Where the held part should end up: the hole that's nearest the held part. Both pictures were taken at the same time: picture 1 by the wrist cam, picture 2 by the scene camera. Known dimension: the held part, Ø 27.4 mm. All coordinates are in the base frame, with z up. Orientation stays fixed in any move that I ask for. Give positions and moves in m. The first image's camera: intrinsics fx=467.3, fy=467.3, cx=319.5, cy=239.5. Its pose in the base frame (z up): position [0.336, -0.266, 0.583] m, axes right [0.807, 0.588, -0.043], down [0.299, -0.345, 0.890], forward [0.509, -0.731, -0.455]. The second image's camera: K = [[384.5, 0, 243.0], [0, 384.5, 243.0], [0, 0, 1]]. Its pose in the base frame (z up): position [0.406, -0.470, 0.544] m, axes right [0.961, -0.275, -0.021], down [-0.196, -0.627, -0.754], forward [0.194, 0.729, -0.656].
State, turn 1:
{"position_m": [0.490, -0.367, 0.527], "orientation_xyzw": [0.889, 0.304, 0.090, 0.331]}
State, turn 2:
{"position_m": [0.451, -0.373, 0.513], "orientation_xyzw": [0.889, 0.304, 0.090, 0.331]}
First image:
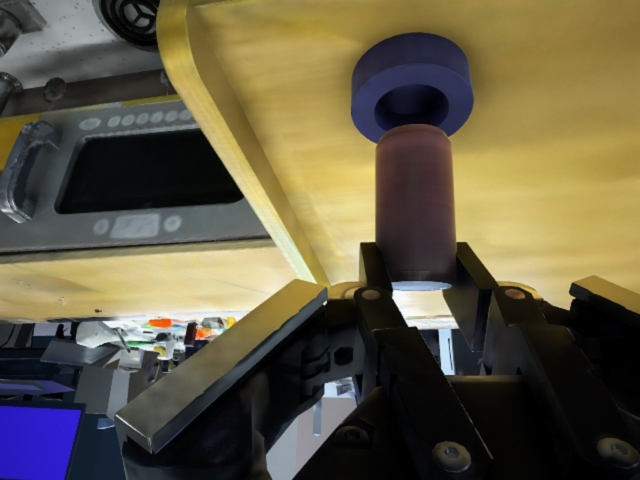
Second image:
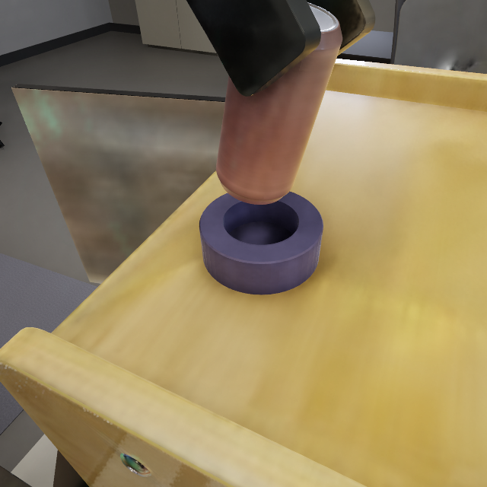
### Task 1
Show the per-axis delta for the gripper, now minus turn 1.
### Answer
[-0.039, -0.006, -0.014]

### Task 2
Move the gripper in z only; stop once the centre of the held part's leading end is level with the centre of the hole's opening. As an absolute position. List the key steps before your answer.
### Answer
Now at [0.451, -0.373, 0.513]
Move by [0.000, 0.000, -0.016]
x: 0.451 + 0.000 = 0.451
y: -0.373 + 0.000 = -0.373
z: 0.513 - 0.016 = 0.497
Answer: [0.451, -0.373, 0.497]

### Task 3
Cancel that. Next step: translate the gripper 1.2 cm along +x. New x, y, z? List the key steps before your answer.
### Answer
Now at [0.451, -0.373, 0.513]
Move by [0.012, 0.000, 0.000]
x: 0.451 + 0.012 = 0.463
y: -0.373 + 0.000 = -0.373
z: 0.513 + 0.000 = 0.513
Answer: [0.463, -0.373, 0.513]
